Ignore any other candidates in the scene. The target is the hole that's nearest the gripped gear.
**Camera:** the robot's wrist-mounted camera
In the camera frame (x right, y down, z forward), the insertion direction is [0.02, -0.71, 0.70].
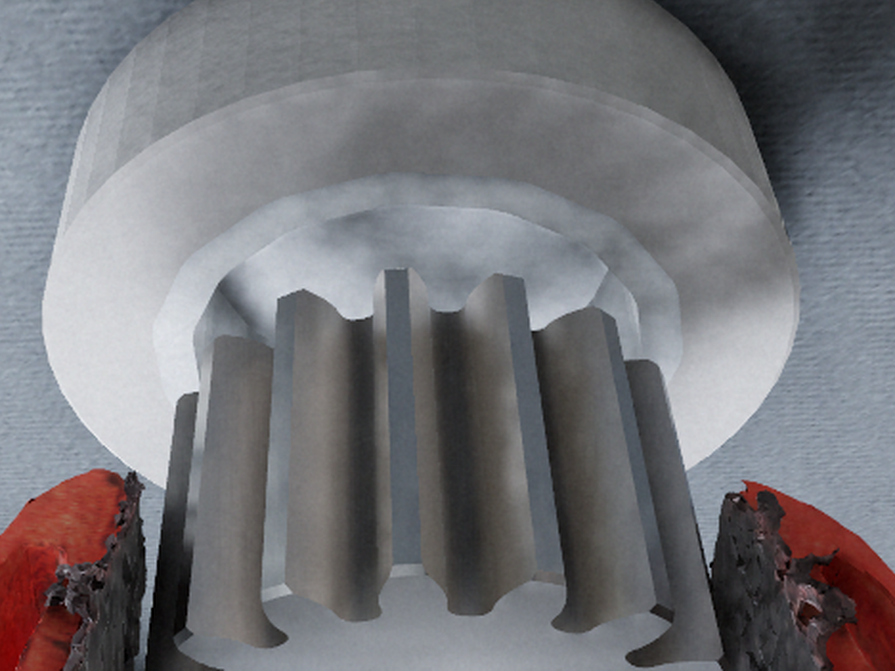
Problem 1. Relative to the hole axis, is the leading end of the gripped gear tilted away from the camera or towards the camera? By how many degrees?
1° away

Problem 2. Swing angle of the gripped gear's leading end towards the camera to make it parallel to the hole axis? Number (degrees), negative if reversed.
+1

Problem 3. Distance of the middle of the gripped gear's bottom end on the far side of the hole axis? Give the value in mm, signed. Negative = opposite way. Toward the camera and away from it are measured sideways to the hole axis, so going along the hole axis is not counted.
-7.5

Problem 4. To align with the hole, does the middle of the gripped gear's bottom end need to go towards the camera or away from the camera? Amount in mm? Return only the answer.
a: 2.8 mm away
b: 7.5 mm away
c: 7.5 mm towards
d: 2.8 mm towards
b
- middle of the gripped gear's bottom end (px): (419, 430)
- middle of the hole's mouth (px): (415, 361)
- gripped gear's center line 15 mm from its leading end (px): (427, 587)
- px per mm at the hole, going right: 10.1
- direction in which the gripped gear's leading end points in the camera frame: [0.02, -0.70, 0.72]
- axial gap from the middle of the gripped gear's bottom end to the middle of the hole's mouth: 13.3 mm
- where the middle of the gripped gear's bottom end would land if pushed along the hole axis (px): (413, 312)
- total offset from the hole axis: 7.5 mm
